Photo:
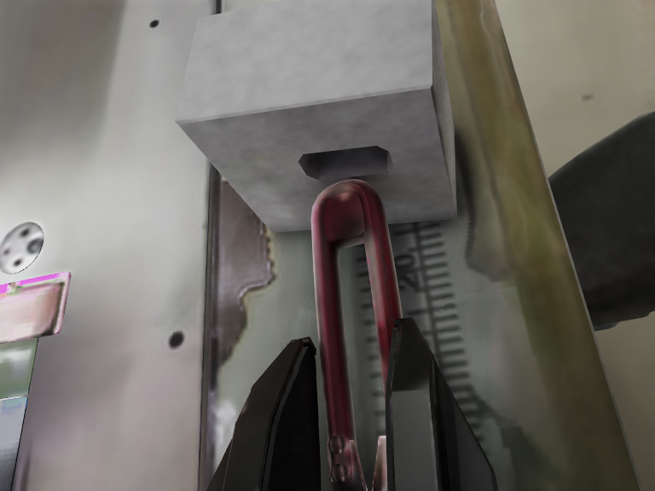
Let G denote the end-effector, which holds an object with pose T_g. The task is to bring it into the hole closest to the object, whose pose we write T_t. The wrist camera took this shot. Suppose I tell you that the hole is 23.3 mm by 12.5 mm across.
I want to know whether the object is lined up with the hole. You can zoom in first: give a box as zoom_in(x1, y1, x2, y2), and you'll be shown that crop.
zoom_in(200, 80, 550, 430)
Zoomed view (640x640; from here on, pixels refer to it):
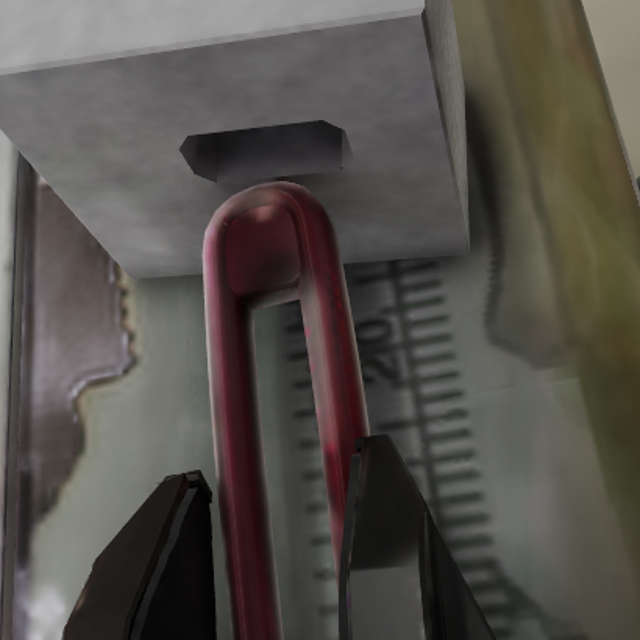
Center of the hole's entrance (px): (266, 153)
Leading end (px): (264, 191)
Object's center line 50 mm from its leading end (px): (301, 547)
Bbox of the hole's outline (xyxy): [178, 120, 354, 182]
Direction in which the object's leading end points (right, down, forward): [-0.08, -0.93, 0.36]
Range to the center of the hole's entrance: 13.8 cm
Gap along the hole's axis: 2 mm
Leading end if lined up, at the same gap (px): (265, 167)
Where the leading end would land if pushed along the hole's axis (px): (265, 177)
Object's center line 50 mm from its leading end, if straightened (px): (241, 544)
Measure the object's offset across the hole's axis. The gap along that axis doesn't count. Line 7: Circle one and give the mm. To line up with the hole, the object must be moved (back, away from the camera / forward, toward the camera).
Forward, toward the camera, 6 mm
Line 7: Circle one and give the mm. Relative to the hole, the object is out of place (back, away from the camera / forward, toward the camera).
Back, away from the camera, 6 mm
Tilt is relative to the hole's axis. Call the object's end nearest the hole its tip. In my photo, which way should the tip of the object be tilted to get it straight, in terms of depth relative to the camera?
Away from the camera
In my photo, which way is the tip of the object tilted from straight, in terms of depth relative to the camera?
Toward the camera
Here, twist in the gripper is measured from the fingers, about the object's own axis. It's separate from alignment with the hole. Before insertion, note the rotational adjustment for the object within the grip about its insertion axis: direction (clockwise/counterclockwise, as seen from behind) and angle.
Clockwise, 5.7°
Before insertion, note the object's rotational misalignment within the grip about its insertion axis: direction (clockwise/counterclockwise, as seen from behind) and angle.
Counterclockwise, 5.7°
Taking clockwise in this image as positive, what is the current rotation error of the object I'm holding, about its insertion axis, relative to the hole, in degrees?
-6.6°
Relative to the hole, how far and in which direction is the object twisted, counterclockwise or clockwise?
It's twisted 6.6° counterclockwise.
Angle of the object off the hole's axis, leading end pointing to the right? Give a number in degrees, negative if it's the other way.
-8.5
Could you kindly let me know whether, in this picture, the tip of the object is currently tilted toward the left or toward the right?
The tip is tilted toward the left.
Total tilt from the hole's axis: 9.1°
